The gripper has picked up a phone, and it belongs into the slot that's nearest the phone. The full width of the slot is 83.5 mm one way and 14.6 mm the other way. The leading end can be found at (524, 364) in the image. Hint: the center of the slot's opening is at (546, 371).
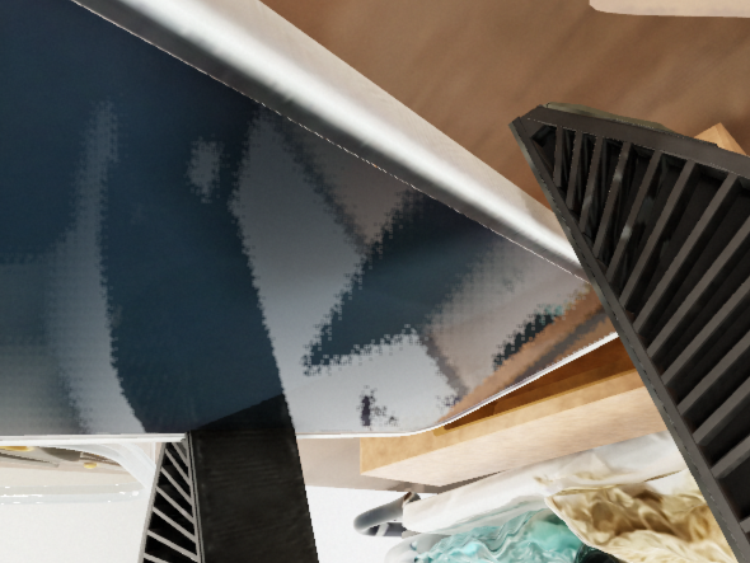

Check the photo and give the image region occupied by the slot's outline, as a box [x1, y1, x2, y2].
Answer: [440, 292, 700, 431]
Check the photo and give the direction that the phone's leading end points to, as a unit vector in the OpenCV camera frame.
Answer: [0.60, 0.19, 0.78]
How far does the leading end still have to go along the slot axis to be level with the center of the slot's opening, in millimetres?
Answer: 6 mm
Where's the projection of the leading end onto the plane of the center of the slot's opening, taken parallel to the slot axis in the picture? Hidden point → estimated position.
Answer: (537, 369)
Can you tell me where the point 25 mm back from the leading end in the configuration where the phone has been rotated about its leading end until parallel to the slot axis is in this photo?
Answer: (465, 341)
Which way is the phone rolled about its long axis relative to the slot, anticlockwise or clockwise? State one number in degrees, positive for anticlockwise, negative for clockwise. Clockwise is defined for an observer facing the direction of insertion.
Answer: +9
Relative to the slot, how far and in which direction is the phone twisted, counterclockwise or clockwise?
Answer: It's twisted 9° counterclockwise.
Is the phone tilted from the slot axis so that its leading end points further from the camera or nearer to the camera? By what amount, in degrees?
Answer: 14° further
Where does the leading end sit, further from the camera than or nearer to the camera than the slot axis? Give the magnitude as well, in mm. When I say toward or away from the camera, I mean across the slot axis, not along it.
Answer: 3 mm further
